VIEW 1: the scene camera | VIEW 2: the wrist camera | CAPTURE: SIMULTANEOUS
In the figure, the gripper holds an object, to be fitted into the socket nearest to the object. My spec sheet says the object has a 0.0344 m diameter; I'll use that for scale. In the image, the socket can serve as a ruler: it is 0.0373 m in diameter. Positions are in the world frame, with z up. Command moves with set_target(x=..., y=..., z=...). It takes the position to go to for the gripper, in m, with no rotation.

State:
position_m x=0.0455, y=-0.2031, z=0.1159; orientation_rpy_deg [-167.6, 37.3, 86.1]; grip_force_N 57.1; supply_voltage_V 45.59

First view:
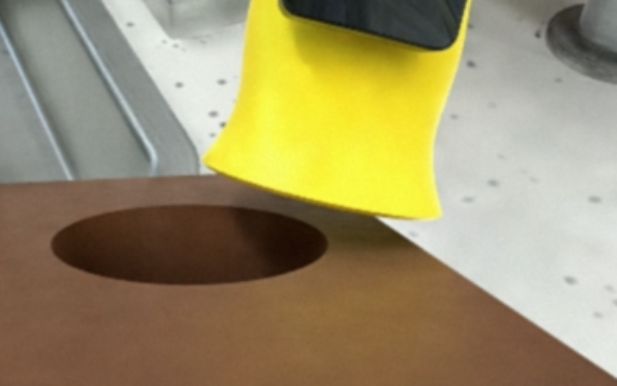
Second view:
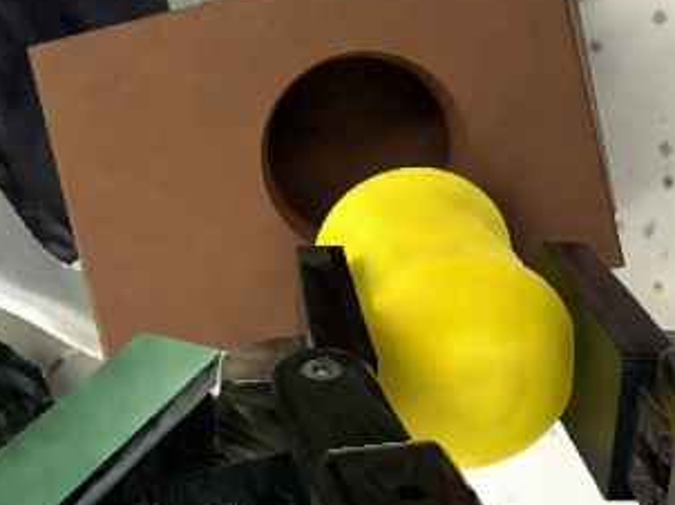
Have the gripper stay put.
set_target(x=0.0455, y=-0.2031, z=0.1159)
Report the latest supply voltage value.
45.59 V
